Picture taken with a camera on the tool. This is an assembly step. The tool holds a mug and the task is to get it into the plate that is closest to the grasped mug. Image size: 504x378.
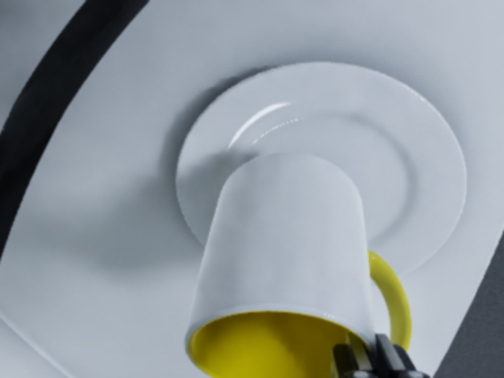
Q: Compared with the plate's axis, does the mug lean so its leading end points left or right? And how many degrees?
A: 0°

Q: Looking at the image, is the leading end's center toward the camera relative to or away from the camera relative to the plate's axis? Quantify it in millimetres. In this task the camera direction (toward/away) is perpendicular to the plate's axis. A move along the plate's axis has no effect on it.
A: Toward, 12.6 mm

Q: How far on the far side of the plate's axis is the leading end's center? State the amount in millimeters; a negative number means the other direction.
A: -12.6

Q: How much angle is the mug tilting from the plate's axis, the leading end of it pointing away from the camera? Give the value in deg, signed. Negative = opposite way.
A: -1

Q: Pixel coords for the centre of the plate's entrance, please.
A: x=321, y=205

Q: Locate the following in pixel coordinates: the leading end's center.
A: x=290, y=210

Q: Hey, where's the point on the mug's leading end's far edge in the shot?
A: x=290, y=256

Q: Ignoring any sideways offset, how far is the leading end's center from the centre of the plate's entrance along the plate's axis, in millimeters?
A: 21.0 mm
